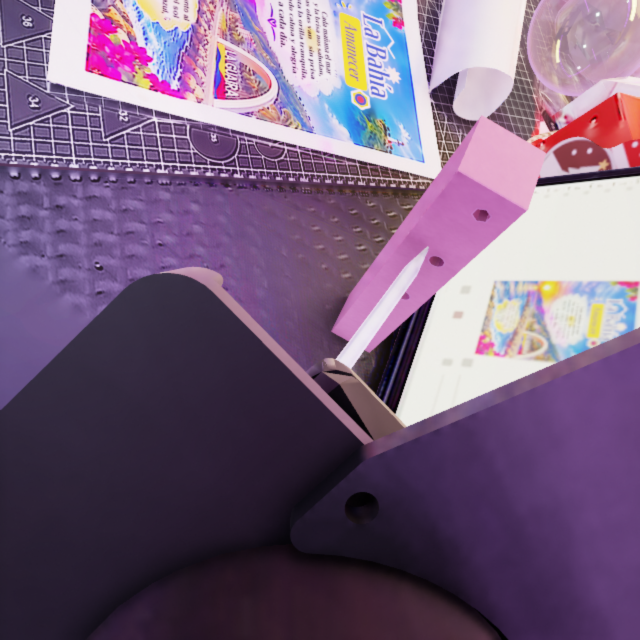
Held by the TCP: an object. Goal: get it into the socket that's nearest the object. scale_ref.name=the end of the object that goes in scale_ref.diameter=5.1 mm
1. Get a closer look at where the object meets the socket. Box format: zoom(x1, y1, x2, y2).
zoom(380, 200, 490, 310)
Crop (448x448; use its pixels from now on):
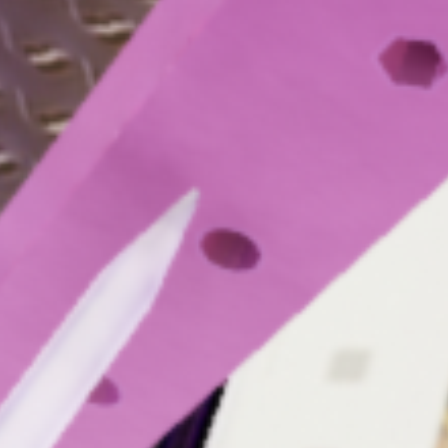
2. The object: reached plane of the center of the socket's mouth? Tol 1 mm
Yes
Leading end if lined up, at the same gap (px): (228, 253)
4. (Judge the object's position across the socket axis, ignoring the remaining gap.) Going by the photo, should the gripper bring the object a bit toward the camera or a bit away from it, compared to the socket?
A bit away from the camera, 7.9 mm.
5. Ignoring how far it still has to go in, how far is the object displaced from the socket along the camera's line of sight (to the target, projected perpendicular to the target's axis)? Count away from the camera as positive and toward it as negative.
-7.9 mm
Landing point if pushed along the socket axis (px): (197, 189)
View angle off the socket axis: 51 degrees
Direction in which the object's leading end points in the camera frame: [0.52, -0.62, 0.59]
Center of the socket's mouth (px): (230, 250)
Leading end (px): (195, 193)
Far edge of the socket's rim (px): (222, 268)
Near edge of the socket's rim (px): (238, 231)
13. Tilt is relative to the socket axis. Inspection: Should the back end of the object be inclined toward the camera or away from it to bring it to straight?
The back end should be inclined 11° away from the camera.
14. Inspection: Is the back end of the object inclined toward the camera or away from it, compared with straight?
The back end is inclined 11° toward the camera.
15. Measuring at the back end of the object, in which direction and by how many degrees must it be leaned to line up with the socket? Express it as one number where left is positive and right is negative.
-8°
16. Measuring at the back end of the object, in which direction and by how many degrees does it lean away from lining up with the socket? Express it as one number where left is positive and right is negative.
+8°
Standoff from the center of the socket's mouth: 0.6 mm
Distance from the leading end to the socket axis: 10.0 mm
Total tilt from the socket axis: 14 degrees
